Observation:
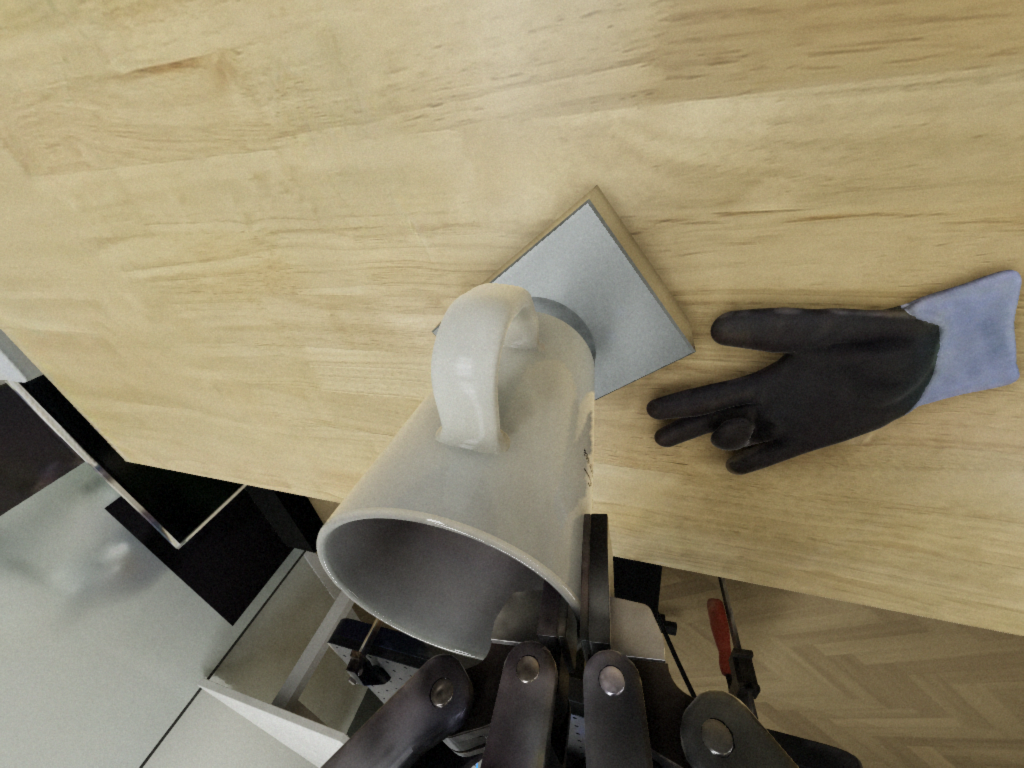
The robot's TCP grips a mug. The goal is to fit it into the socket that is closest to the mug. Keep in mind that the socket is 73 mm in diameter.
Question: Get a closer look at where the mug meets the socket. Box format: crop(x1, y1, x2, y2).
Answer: crop(250, 238, 780, 768)
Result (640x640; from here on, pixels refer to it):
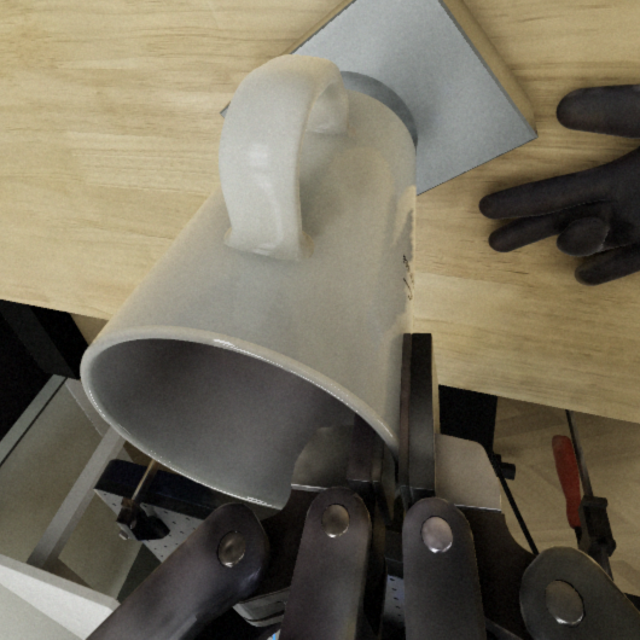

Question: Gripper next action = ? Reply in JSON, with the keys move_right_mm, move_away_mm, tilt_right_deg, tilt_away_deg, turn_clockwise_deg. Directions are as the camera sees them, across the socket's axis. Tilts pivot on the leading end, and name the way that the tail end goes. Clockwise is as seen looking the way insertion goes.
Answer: {"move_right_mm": -0.8, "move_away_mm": 8.7, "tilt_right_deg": -2, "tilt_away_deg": -1, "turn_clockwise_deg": 0}
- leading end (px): (340, 154)
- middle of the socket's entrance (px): (345, 137)
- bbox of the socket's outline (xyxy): [279, 71, 417, 194]
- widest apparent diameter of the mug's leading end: 149 px
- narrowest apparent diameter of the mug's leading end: 120 px
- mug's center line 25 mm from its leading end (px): (328, 187)
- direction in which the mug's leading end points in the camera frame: [0.24, -0.59, 0.77]
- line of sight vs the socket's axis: 33°
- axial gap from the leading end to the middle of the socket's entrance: 27.8 mm
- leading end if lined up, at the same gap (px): (332, 167)
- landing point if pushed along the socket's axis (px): (352, 125)
